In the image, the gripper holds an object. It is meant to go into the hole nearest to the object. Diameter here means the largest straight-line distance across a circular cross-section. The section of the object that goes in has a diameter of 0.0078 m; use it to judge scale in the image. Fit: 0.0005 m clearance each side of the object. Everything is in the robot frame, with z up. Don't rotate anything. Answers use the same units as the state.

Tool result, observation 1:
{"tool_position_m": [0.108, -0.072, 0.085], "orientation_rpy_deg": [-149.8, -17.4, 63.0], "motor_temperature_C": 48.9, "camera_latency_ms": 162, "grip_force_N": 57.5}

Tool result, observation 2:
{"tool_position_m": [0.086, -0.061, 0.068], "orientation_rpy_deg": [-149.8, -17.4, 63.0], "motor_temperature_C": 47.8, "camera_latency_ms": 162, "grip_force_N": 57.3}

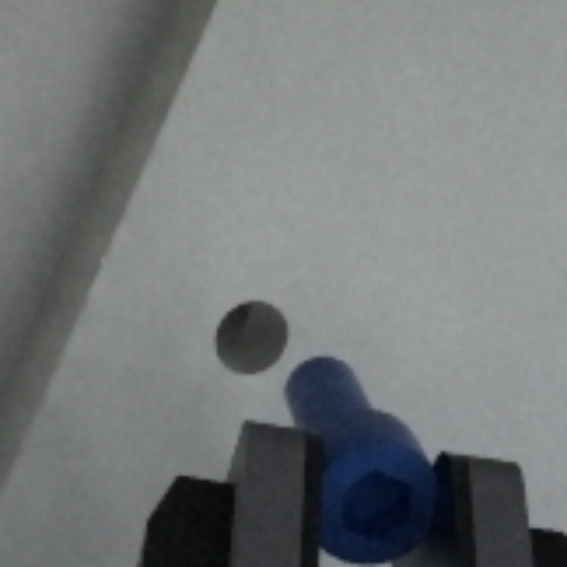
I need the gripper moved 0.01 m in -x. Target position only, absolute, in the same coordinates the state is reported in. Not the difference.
[0.076, -0.061, 0.068]
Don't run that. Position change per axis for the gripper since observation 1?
[-0.022, 0.011, -0.017]
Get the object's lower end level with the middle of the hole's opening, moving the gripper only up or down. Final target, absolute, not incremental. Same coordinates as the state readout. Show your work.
Now at [0.086, -0.061, 0.068]
Move by [0.000, 0.000, -0.023]
x: 0.086 + 0.000 = 0.086
y: -0.061 + 0.000 = -0.061
z: 0.068 - 0.023 = 0.045
=> [0.086, -0.061, 0.045]
